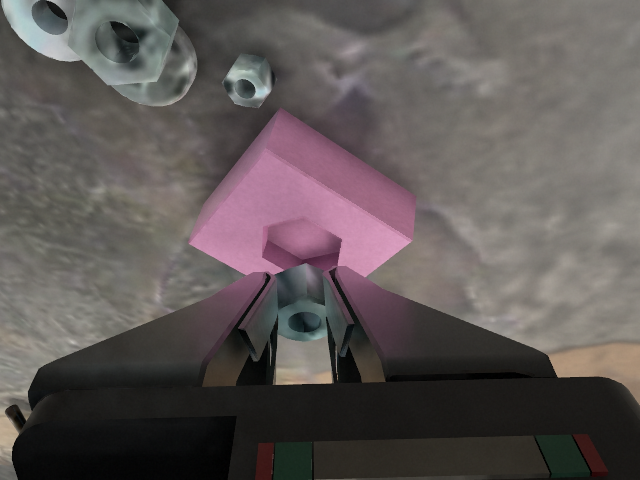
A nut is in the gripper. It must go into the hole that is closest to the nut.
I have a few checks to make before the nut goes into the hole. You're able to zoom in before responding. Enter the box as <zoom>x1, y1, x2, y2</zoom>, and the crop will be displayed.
<zoom>190, 160, 400, 370</zoom>
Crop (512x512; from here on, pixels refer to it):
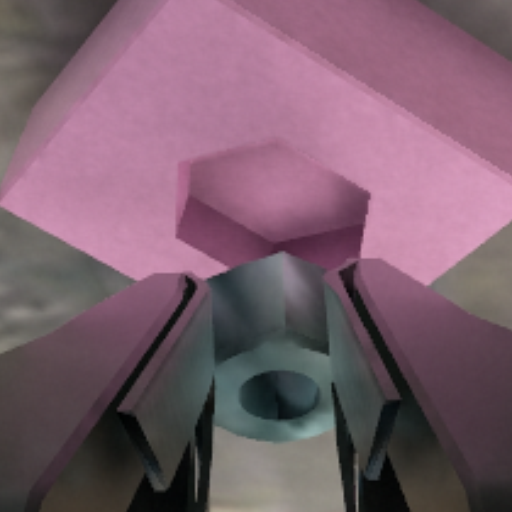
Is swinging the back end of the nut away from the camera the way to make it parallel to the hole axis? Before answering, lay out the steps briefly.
If it were straight, the nut would be seen about 52° from end-on
It's seen about 50° from end-on
Its back end leans 52 - 50 = 2° towards the camera, so its leading end points away from the camera
=> yes
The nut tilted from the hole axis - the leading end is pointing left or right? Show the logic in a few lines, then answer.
Leading end at [277, 307]
10 mm back along its center line: [279, 387]
If it were straight, that would be at [258, 387]
The difference has a component of 20.1 px right
At about 10.43 px/mm, that's 20.1 / 10.43 = 1.9 mm
Its back end leans asin(1.9 / 10) = 11° that way, so its leading end points left
=> left
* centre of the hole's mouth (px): [269, 216]
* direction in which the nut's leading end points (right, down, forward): [-0.04, -0.72, 0.70]
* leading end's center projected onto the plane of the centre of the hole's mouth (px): [297, 222]
